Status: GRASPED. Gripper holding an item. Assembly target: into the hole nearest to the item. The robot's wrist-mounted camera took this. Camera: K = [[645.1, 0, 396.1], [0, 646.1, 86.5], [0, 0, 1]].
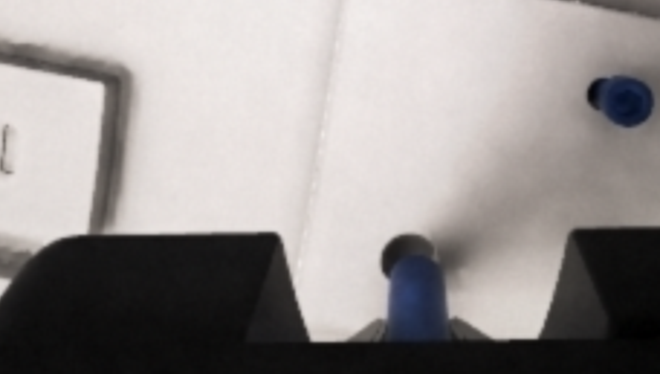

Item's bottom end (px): [417, 280]
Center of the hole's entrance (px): [409, 261]
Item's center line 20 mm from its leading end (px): [417, 316]
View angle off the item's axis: 26°
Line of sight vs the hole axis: 24°
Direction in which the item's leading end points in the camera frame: [0.02, -0.17, 0.99]
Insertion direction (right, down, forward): [0.01, -0.15, 0.99]
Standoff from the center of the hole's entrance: 3.4 mm
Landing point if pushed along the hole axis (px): [416, 274]
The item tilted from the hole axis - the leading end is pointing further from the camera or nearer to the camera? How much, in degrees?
Nearer, 1°
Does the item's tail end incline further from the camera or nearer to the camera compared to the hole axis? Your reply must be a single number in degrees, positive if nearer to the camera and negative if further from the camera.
-1
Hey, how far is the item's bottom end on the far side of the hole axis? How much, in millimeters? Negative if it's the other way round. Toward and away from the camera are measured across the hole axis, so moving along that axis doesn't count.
+4.1
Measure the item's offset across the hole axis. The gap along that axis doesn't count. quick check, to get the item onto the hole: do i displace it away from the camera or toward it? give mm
toward the camera, 4.1 mm
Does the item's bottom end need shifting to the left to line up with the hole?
Yes
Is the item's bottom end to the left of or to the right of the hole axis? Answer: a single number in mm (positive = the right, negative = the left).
+2.1
